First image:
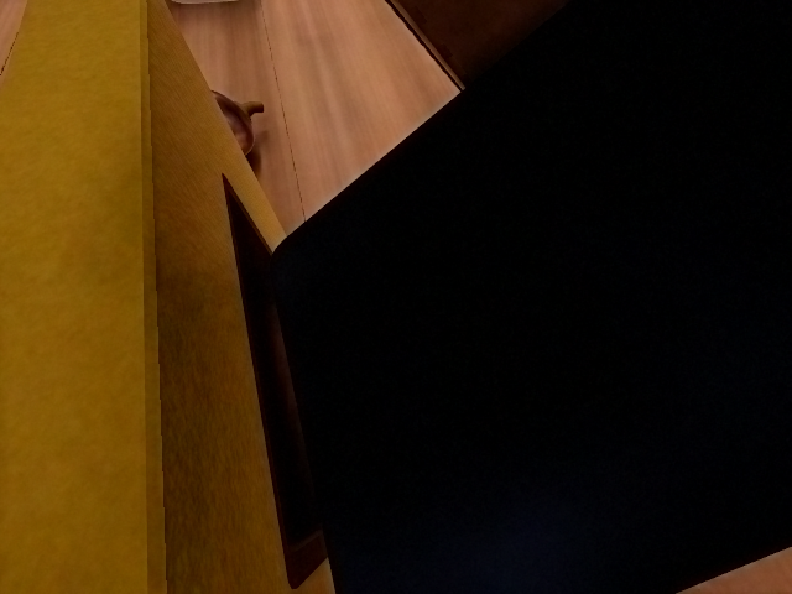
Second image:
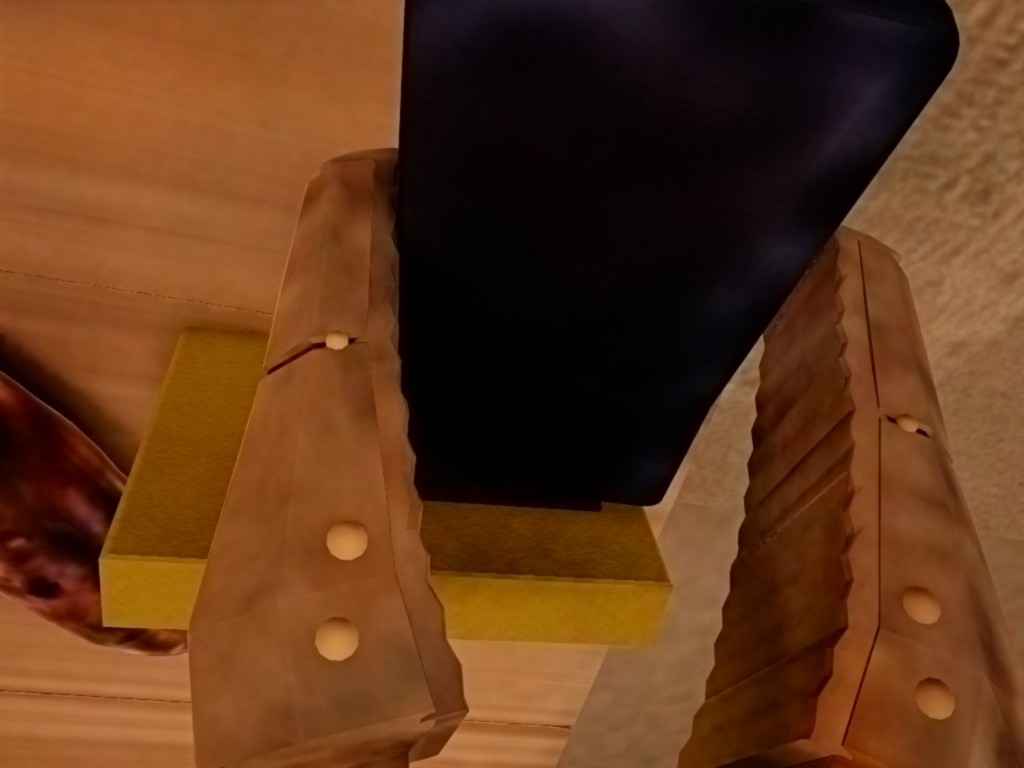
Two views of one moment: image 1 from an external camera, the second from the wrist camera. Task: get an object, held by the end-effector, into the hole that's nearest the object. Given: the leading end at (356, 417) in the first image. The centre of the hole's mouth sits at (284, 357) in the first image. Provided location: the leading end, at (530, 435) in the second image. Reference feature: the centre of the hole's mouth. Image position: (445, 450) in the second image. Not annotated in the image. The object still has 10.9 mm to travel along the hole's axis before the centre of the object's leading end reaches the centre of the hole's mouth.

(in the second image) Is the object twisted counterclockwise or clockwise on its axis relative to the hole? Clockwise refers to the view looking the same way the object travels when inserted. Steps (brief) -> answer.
Across its leading end, its midline runs from (404, 419) to (652, 451)
Matched to the hole, that would run from (403, 432) to (651, 438)
So it's rolled about 7° clockwise
So: Clockwise

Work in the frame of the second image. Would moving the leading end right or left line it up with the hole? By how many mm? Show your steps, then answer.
Leading end at (530, 435), hole at (445, 450)
Gap along the axis ≈ 10.9 mm
Pushed straight in, it lands at (520, 474)
Its miss has a component of 79.0 px right
Scale that way ≈ 4.33 px/mm
Offset = 79.0 / 4.33 = 18.2 mm
So: Left, 18.2 mm

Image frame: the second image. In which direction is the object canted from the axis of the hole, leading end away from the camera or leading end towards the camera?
Away

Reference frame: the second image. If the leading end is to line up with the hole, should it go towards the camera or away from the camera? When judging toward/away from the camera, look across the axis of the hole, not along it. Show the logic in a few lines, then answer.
The second image: leading end at (530, 435), hole at (445, 450)
The first image: leading end at (356, 417), hole at (284, 357)
Let g be the gap along the axis, d the offset away from the second image's camera, and s the offset to the right in the second image
s ≈ 18.2 mm
In the second image it looks 6.5 mm out along the axis: 0.81 g + 0.58 d - 0.03 s = 6.5
In the first image it looks 13.1 mm across the axis (down is positive): 0.57 d + 0.82 s = 13.1
Solving: g = 11.0 mm, d = -3.2 mm
So: Away
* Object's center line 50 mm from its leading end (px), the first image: (656, 240)
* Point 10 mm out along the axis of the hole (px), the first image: (332, 341)
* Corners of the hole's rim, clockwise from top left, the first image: (227, 187), (283, 274), (340, 520), (289, 556)
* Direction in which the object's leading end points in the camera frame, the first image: [-0.80, 0.54, 0.25]
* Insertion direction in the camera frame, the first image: [-0.94, 0.31, -0.12]
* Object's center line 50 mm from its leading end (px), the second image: (573, 302)
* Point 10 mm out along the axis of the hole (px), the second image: (451, 415)
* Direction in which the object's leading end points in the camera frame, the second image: [-0.14, 0.52, 0.84]
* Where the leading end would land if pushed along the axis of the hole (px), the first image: (291, 441)
